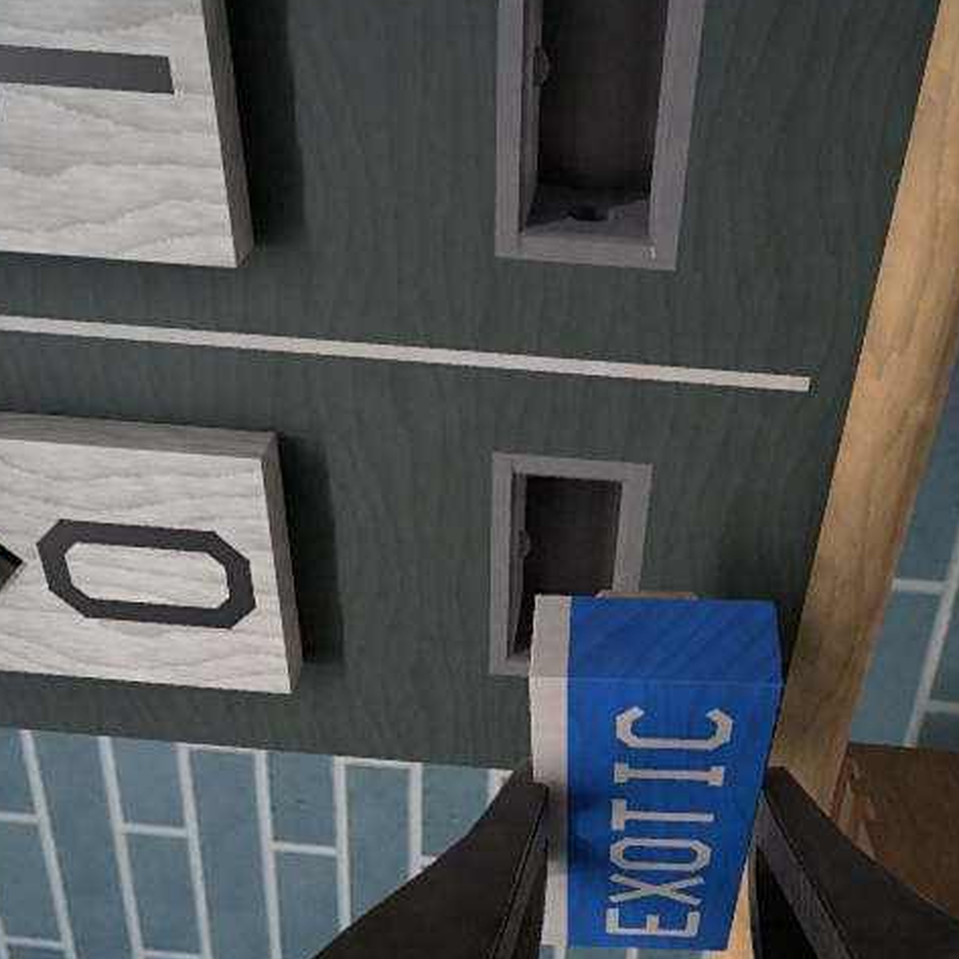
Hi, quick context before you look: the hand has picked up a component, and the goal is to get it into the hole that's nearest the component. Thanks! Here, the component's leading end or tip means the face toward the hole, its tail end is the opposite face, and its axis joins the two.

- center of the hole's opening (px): [564, 576]
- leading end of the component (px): [642, 665]
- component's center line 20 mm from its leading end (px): [642, 754]
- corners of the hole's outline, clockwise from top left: [513, 473], [628, 482], [610, 667], [508, 659]
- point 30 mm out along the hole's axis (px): [553, 677]
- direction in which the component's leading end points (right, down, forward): [0.04, -0.76, 0.65]
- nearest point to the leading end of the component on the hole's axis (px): [557, 639]
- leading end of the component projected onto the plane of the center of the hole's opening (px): [643, 601]
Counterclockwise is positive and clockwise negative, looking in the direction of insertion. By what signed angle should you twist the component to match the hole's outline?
-2.5°
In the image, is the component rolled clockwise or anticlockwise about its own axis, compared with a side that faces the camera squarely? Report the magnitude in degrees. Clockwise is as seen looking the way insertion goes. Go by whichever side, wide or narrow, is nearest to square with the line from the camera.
2.9° clockwise
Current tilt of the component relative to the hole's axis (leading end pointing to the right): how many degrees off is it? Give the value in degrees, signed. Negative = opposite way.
-1.6
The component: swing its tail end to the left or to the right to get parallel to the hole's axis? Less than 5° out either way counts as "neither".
neither
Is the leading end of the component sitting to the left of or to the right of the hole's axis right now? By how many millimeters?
15.1 mm right
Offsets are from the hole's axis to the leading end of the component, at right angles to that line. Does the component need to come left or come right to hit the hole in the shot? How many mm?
Left, 15.1 mm
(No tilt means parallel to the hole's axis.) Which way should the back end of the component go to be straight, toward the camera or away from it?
Toward the camera, by 9.3°.
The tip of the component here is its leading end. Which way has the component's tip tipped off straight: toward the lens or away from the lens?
Toward the lens, by 9.3°.
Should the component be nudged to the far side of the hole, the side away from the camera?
No
